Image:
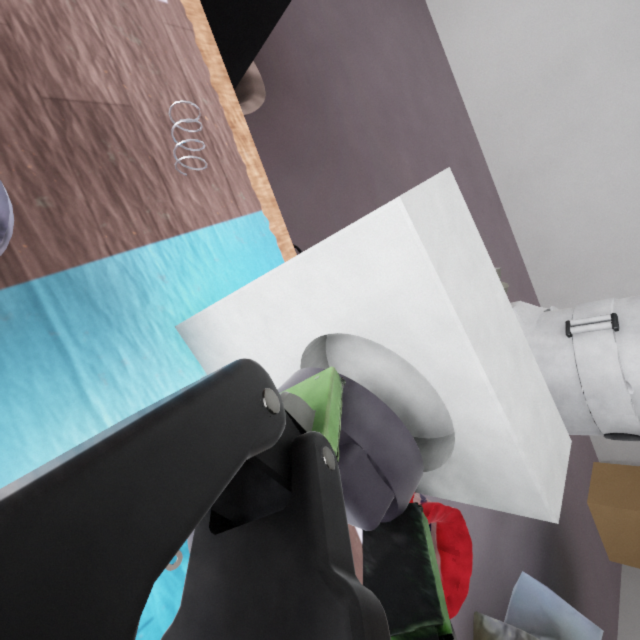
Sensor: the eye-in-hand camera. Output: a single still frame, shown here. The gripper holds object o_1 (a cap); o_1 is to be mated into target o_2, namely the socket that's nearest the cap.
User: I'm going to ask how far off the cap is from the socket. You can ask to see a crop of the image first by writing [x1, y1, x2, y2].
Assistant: [170, 210, 520, 560]
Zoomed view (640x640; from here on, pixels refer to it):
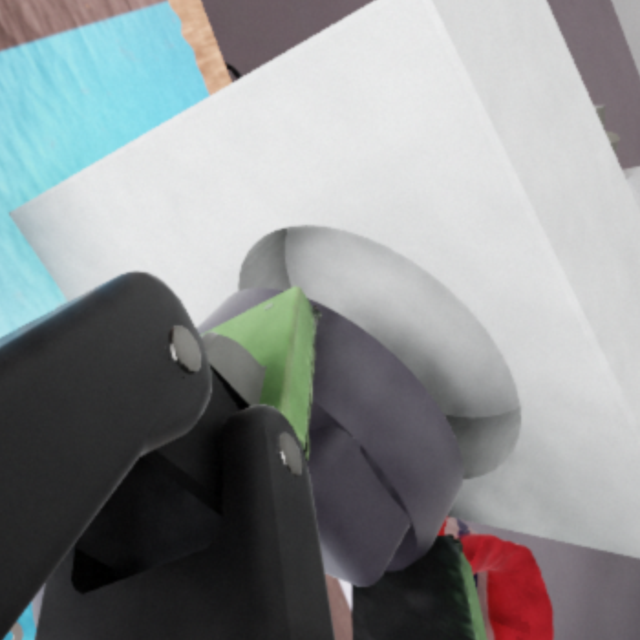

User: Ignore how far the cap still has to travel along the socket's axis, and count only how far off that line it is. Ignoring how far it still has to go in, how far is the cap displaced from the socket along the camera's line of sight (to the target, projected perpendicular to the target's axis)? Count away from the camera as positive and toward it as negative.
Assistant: +15 mm

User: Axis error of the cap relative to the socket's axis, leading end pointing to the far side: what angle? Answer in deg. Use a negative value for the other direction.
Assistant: -3

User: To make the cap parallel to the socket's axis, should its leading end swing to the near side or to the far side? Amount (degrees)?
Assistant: Far side, 3°
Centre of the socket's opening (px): [360, 359]
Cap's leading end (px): [327, 400]
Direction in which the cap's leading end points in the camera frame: [0.60, -0.53, 0.60]
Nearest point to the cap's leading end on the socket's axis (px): [352, 369]
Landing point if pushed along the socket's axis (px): [335, 390]
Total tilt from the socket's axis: 3°
